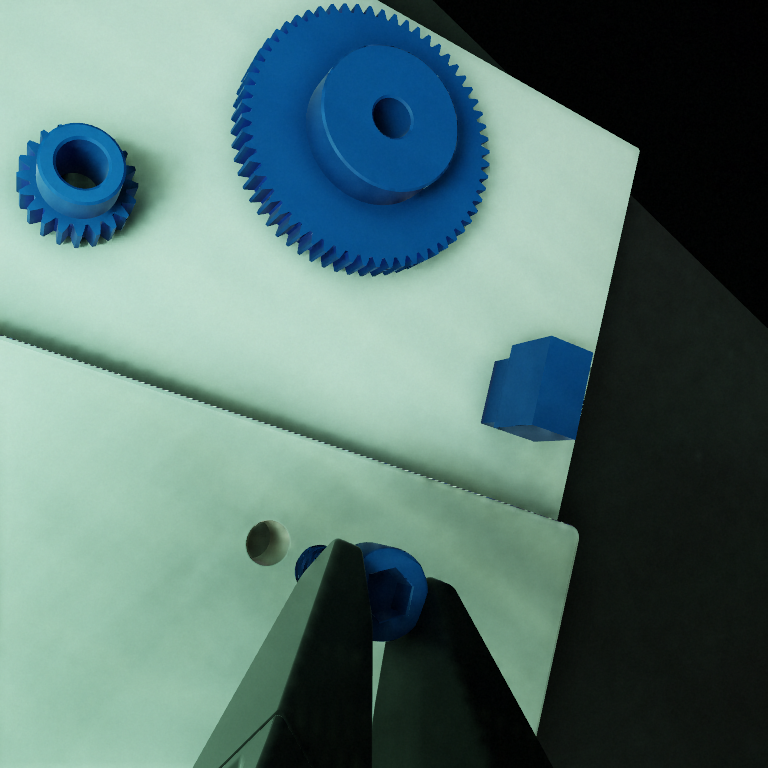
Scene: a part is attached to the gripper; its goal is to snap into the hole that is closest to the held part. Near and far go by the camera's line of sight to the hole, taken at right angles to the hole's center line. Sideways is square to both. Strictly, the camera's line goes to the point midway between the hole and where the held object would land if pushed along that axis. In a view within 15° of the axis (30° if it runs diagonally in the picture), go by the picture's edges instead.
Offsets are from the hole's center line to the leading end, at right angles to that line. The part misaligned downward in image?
Yes
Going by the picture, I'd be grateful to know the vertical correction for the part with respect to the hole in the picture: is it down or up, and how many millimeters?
Up, 2 mm
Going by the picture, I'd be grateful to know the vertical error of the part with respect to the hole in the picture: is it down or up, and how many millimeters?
Down, 2 mm
